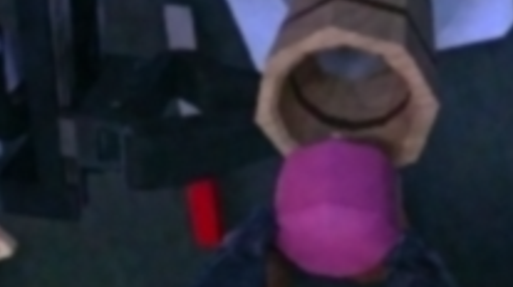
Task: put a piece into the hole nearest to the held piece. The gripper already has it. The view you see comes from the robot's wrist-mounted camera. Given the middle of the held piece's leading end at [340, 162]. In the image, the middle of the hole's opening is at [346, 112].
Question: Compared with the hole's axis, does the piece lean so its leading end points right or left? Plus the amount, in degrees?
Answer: Left, 5 degrees
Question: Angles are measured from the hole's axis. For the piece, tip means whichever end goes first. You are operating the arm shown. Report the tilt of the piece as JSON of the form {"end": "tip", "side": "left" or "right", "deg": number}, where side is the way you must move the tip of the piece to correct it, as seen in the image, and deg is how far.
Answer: {"end": "tip", "side": "right", "deg": 5}
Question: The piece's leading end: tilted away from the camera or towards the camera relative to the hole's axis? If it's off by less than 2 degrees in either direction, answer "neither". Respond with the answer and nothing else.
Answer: Towards
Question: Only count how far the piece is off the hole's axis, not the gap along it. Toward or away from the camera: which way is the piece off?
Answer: Away from the camera
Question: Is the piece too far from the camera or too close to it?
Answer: Too far from the camera, by 10 mm.
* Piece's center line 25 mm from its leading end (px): [334, 257]
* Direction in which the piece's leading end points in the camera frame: [0.01, -0.78, 0.63]
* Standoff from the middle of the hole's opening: 7 mm
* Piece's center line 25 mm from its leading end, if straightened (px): [327, 238]
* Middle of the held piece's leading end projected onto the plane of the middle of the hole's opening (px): [343, 144]
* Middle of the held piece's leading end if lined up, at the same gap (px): [343, 129]
